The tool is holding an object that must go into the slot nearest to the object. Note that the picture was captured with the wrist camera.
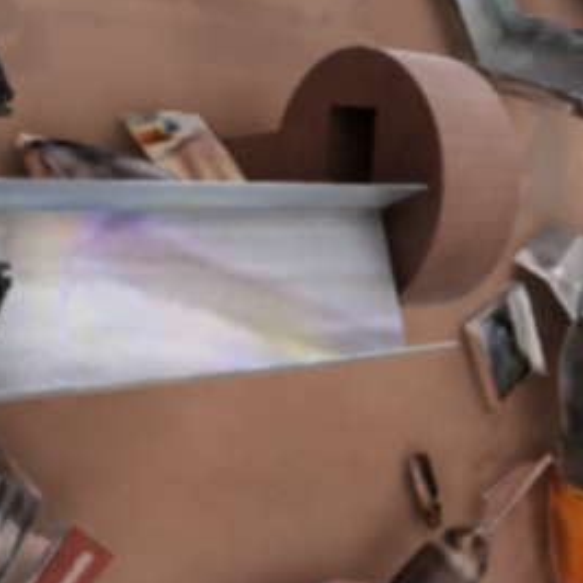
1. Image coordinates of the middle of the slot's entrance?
[347, 179]
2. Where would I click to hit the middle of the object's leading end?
[417, 272]
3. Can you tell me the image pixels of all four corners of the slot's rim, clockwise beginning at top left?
[329, 104], [376, 106], [366, 258], [320, 247]
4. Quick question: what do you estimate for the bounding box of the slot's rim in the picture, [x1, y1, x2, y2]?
[320, 104, 376, 258]
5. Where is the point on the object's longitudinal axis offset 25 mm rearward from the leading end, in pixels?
[346, 277]
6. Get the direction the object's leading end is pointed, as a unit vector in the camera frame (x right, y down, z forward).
[0.81, 0.00, 0.58]
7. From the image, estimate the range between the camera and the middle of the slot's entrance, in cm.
29.6 cm
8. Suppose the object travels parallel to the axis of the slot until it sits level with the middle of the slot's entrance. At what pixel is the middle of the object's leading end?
[421, 272]
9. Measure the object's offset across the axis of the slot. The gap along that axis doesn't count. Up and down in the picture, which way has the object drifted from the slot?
Down
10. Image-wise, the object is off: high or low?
Low
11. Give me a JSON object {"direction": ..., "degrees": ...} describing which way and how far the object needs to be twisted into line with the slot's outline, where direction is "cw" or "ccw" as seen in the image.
{"direction": "cw", "degrees": 23}
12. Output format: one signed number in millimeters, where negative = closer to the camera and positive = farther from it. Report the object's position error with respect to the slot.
-30.9
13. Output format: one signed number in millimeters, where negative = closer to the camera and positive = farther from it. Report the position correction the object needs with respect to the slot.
30.9
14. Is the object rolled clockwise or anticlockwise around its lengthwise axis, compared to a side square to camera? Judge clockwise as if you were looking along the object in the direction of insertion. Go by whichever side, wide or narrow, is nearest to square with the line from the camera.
Anticlockwise
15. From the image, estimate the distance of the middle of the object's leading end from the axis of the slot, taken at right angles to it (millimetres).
41.1 mm
